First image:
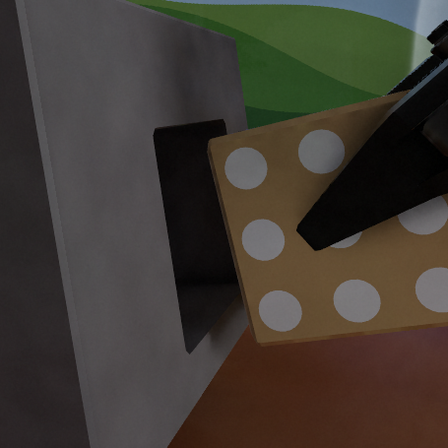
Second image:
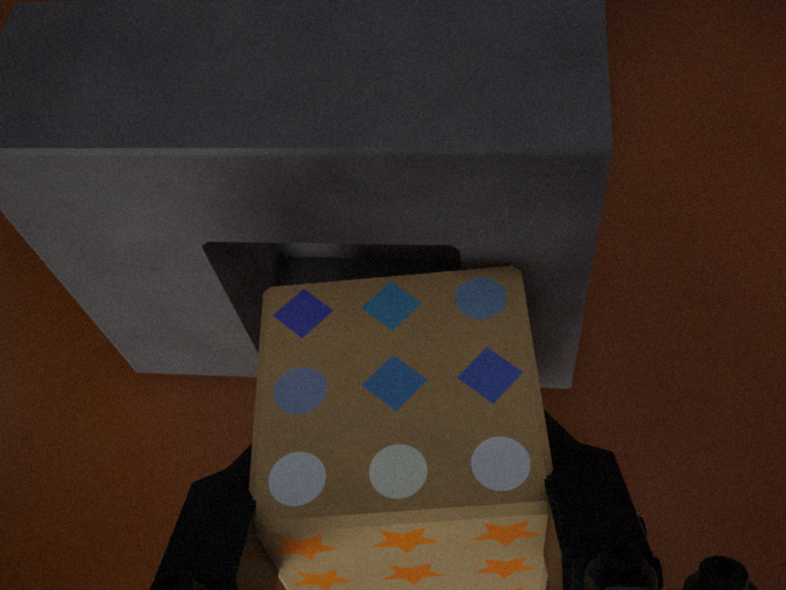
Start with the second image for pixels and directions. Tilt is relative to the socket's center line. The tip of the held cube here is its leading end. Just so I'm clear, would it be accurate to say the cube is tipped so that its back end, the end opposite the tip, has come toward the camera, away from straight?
Yes
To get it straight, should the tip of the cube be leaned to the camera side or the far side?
Lean it 7° to the camera side.
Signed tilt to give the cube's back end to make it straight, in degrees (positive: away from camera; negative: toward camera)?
+7°
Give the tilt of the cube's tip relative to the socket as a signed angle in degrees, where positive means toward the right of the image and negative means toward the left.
-7°
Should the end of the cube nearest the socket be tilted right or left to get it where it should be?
right
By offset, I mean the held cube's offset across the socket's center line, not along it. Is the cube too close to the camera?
No.
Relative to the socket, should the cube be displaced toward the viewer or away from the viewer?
Toward the viewer
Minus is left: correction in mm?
-13 mm
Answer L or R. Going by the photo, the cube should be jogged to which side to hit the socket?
L
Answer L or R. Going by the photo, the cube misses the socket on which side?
R
